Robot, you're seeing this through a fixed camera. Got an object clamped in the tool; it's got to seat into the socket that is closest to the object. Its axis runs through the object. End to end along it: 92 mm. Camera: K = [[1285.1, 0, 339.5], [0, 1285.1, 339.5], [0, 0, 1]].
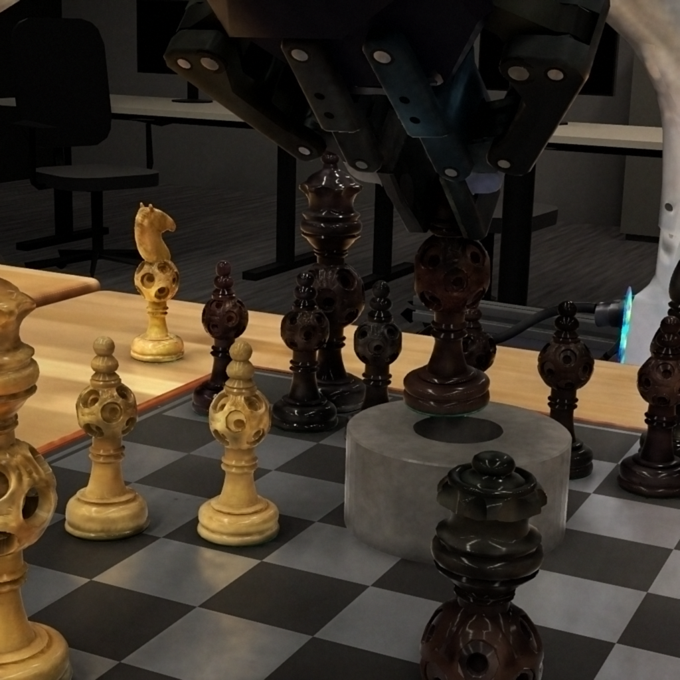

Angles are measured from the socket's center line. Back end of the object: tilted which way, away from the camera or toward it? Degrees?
Toward the camera, 2.8°

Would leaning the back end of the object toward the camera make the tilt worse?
Yes

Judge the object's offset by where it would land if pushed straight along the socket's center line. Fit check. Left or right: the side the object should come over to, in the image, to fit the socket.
Right

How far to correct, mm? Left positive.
-5.0 mm
